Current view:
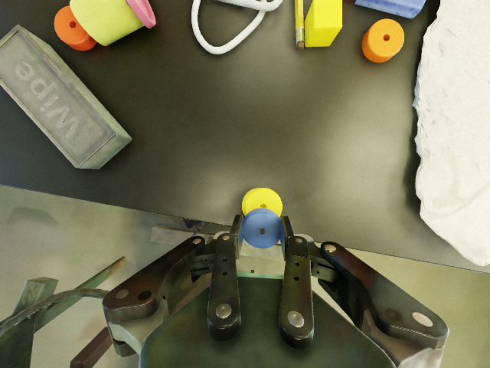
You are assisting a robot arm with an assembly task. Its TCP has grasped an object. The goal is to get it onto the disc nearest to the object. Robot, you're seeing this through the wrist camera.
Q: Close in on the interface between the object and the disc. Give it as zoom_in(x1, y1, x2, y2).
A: zoom_in(190, 160, 330, 300)
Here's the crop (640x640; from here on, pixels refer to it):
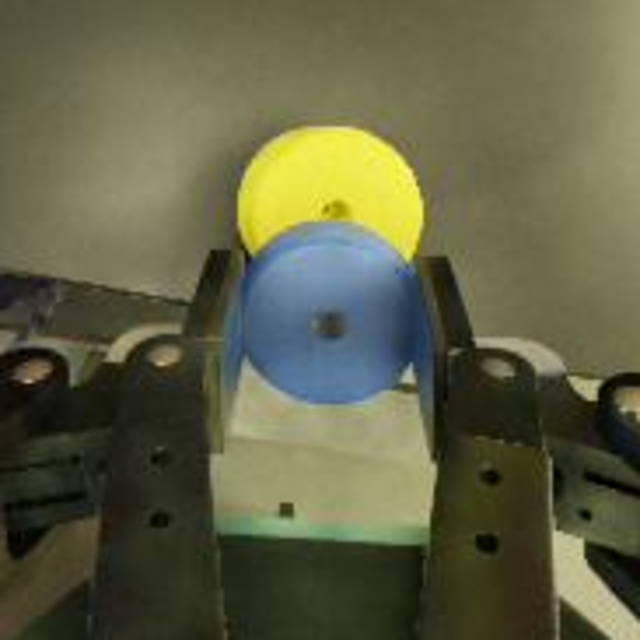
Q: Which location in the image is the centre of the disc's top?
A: [337, 216]
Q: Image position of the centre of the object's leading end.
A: [328, 298]
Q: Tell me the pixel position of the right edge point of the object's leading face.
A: [417, 302]
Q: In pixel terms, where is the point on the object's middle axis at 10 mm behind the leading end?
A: [328, 323]
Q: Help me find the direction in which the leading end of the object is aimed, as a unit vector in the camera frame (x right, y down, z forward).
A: [0.09, -0.25, 0.96]
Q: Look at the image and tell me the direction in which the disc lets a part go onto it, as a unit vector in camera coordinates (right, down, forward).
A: [-0.01, -0.05, 1.00]
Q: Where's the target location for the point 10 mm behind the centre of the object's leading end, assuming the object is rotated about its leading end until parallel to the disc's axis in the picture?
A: [333, 313]
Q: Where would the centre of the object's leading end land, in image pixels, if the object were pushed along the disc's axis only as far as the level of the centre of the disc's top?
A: [326, 293]
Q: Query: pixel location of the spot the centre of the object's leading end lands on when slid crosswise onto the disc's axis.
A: [339, 220]
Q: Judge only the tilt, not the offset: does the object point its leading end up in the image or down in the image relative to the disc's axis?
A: up
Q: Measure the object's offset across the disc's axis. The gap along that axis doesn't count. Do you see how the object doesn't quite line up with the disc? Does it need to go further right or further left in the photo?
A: It needs to go further right.
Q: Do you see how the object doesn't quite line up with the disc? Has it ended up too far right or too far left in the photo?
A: It's ended up too far left.
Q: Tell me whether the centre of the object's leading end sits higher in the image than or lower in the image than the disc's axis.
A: lower
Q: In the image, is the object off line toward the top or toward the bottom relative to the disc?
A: Toward the bottom
